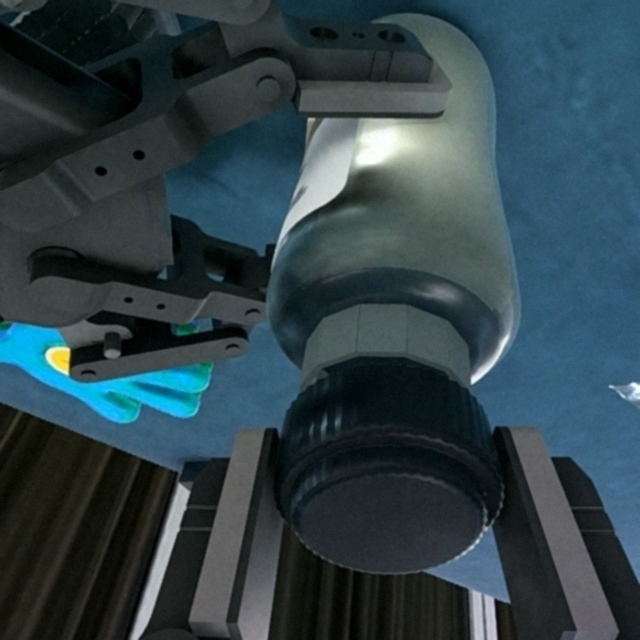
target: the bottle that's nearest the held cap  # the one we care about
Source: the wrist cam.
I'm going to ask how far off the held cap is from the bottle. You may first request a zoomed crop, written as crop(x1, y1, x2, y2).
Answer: crop(240, 280, 540, 580)
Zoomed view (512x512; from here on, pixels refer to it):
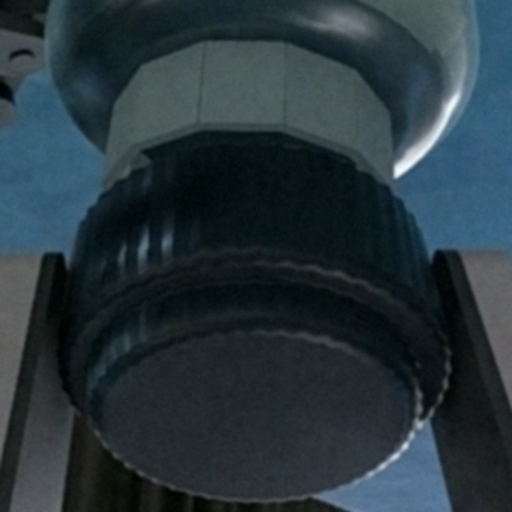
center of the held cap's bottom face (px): (244, 268)
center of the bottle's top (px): (246, 209)
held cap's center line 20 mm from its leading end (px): (254, 423)
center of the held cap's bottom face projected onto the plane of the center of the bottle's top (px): (247, 216)
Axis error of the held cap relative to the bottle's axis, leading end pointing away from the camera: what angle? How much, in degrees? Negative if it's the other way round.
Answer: 12
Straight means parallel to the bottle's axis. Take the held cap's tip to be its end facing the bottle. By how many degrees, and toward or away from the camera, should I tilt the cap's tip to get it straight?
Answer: 12 degrees, toward the camera.
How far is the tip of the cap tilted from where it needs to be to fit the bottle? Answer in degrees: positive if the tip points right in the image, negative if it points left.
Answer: -5°
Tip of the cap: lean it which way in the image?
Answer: Right
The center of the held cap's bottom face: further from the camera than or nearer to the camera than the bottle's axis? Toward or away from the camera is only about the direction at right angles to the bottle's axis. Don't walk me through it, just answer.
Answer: further
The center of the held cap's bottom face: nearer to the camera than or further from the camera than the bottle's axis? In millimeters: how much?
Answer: further, 1.6 mm
